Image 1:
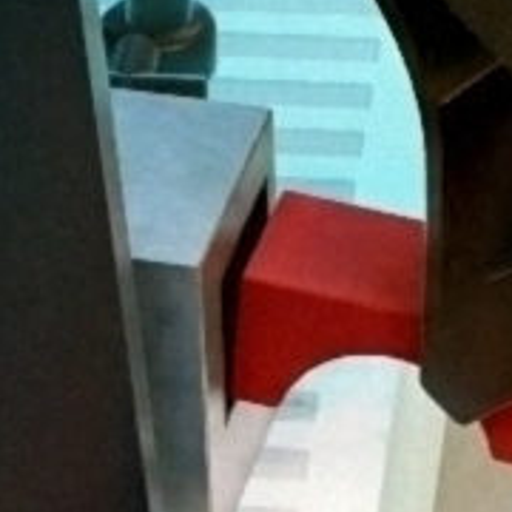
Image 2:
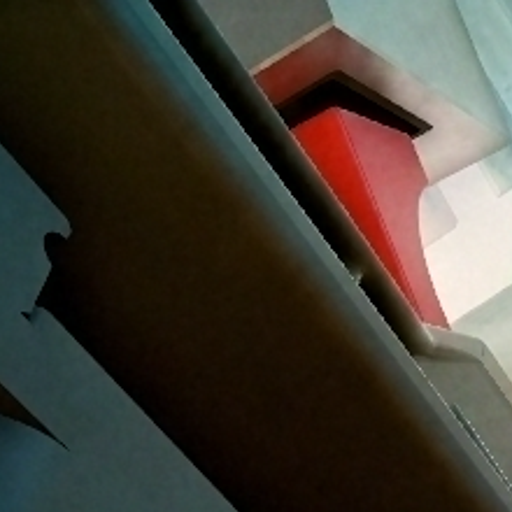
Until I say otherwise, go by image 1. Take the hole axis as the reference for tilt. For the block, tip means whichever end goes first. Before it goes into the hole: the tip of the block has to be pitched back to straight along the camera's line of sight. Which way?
Away from the lens
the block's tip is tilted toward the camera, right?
yes
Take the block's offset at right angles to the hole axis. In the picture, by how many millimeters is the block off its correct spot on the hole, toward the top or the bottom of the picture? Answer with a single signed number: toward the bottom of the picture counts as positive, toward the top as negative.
-2 mm
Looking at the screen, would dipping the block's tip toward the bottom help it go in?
Yes
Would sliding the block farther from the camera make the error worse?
No
